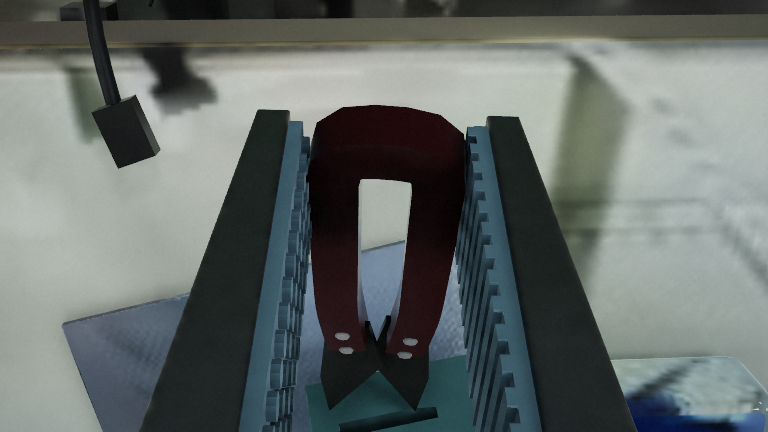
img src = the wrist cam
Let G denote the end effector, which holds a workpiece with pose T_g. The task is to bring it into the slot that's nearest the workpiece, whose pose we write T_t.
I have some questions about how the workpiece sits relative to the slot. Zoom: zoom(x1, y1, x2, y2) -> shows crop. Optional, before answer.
zoom(190, 152, 470, 432)
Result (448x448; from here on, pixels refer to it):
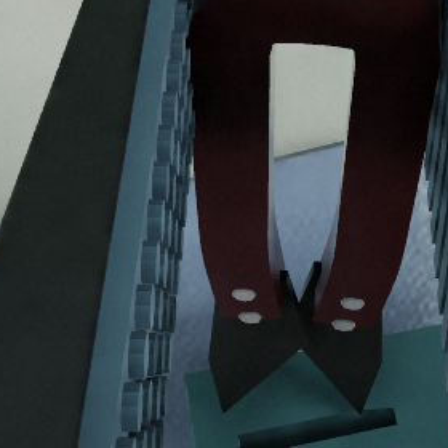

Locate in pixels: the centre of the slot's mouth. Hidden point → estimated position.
(317, 429)

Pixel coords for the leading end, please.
(292, 410)

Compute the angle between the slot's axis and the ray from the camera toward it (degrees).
22°

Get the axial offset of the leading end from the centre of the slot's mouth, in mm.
2.3 mm

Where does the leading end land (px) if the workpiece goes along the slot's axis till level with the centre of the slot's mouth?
(292, 415)

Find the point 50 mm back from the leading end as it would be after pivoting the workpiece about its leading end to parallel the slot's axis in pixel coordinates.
(273, 255)

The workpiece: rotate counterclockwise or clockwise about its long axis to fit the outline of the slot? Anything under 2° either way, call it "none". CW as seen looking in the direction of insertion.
Counterclockwise

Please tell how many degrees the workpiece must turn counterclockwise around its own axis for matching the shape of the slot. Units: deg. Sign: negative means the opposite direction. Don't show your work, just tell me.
10

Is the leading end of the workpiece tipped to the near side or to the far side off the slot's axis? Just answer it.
Far side

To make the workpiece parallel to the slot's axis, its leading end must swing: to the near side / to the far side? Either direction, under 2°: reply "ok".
Near side

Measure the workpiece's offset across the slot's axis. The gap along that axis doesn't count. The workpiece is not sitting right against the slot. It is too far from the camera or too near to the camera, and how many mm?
Too far from the camera, by 2.9 mm.

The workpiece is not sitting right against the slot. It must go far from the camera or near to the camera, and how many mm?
Near to the camera, by 2.9 mm.

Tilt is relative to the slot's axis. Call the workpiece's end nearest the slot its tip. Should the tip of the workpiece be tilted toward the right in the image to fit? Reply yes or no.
yes

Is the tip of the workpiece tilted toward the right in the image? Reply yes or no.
no
